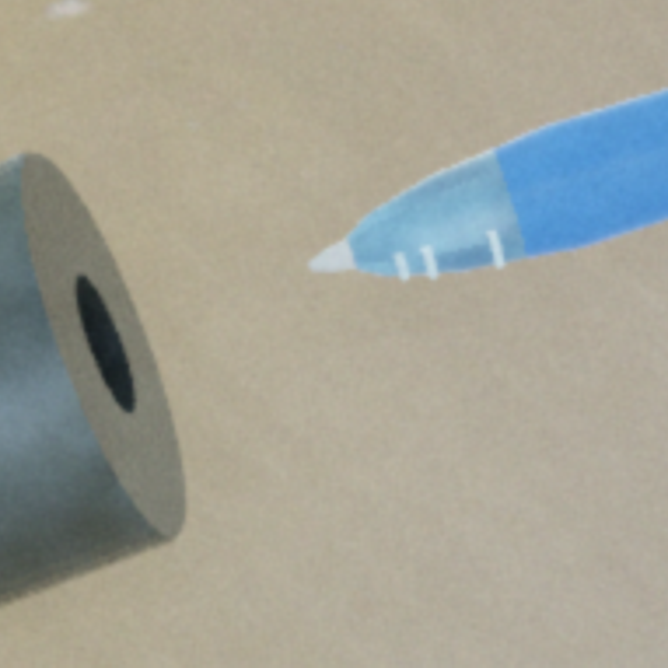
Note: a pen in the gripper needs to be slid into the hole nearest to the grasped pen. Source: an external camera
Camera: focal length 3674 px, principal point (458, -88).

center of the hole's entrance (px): (105, 343)
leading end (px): (309, 266)
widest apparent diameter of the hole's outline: 148 px
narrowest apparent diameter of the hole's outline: 31 px
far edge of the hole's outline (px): (120, 337)
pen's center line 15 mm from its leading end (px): (467, 217)
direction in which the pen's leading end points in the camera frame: [-0.95, 0.29, -0.06]
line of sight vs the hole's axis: 78 degrees
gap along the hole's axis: 18.6 mm
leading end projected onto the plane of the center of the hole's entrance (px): (120, 340)
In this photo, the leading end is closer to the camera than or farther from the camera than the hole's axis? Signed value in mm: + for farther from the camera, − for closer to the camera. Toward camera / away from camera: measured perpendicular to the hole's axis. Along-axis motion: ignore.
6.4
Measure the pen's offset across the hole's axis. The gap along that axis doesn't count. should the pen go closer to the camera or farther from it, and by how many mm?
closer to the camera, 6.4 mm
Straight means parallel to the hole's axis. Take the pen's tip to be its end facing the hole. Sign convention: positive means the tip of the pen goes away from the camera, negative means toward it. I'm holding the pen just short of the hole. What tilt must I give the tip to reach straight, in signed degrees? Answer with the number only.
9
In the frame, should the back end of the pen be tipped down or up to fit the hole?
up
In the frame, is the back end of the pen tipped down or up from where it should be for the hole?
down
